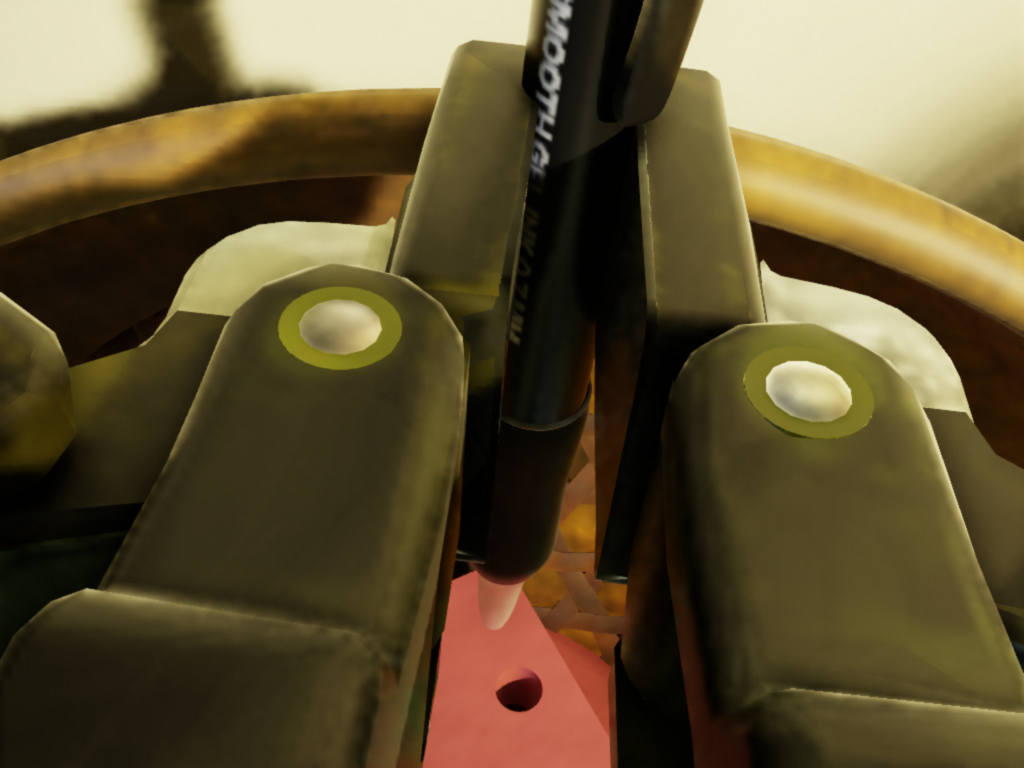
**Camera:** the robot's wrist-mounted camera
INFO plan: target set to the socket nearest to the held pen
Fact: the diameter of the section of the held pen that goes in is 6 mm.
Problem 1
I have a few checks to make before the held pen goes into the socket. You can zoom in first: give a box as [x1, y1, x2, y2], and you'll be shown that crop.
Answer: [350, 458, 660, 768]
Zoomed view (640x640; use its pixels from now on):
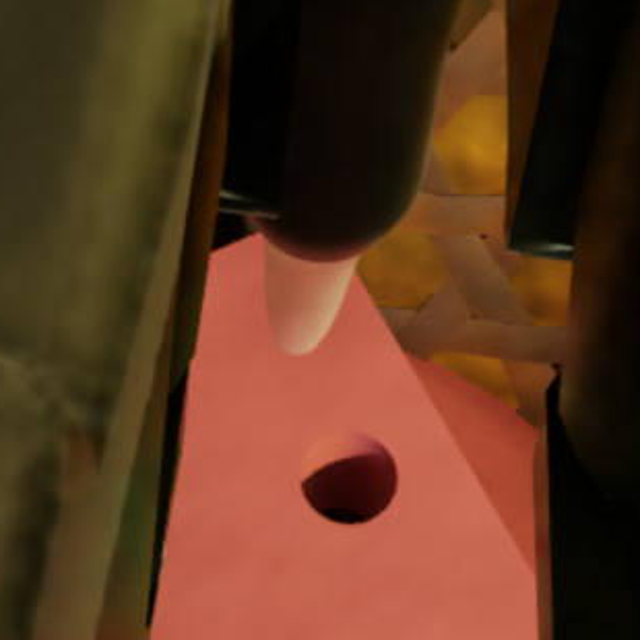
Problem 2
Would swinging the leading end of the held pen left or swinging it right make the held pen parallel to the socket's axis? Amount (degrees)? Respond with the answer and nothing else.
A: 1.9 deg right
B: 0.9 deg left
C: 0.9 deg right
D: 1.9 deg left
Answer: A
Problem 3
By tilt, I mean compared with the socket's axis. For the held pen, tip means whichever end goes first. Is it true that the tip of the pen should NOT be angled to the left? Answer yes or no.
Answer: yes
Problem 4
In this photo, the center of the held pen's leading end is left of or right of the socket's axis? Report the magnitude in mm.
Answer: 4.6 mm left
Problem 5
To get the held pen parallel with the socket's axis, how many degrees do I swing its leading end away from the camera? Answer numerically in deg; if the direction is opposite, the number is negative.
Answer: 0.0
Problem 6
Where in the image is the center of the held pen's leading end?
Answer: [296, 335]
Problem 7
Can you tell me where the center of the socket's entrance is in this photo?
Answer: [348, 477]
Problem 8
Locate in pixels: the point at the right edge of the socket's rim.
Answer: [397, 483]
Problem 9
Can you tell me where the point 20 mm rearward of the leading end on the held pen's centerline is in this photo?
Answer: [325, 172]
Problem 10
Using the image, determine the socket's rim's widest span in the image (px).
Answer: 99
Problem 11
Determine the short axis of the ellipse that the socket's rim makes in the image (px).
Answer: 92
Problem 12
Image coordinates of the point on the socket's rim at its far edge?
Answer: [354, 431]
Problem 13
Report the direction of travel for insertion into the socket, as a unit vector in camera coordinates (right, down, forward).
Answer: [-0.06, 0.61, 0.79]
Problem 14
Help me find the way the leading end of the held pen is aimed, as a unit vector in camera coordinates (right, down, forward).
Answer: [-0.09, 0.61, 0.79]
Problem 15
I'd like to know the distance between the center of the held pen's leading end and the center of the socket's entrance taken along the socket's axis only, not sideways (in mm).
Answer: 19.7
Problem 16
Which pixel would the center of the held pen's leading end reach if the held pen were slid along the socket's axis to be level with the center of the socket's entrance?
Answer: [282, 467]
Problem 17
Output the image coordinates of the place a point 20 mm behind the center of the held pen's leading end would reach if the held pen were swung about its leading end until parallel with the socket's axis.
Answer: [313, 170]
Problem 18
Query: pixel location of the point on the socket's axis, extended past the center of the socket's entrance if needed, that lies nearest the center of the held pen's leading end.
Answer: [369, 345]
